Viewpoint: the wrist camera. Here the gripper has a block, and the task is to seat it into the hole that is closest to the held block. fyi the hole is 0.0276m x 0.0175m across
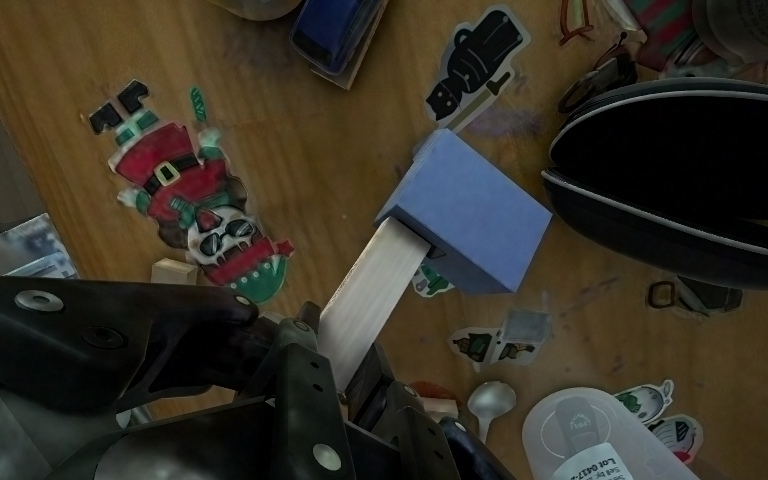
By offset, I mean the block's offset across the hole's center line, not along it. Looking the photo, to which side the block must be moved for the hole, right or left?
Right

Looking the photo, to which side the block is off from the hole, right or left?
Left

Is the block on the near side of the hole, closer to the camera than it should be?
Yes

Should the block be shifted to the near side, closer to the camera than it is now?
No
